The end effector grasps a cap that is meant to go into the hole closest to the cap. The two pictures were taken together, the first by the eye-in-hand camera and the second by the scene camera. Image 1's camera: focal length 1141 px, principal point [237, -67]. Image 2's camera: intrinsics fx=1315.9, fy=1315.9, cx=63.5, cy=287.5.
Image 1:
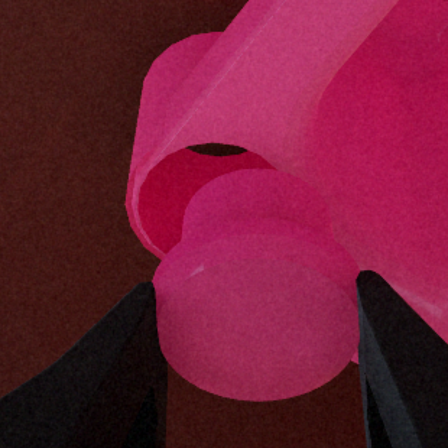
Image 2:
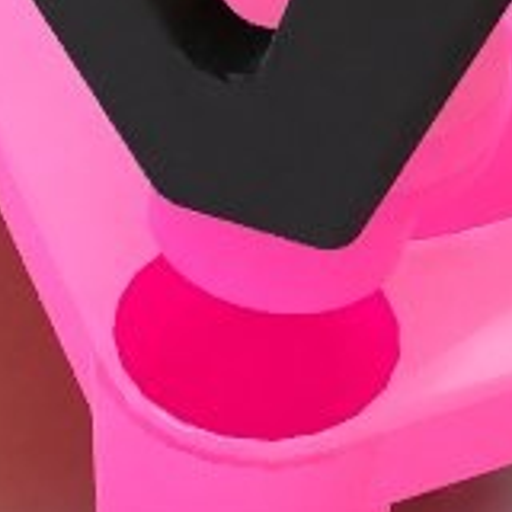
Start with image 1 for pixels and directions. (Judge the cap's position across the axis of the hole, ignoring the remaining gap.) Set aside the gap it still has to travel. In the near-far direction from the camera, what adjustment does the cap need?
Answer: Move it farther from the camera.
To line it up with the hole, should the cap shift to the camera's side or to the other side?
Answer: the other side
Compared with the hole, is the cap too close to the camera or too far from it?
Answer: Too close
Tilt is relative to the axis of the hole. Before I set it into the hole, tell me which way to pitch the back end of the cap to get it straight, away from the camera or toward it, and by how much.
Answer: Toward the camera by 6°
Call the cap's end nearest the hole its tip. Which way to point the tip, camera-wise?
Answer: Away from the camera.
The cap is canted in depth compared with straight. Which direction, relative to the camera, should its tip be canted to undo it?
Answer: Away from the camera
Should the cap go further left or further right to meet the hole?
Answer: left
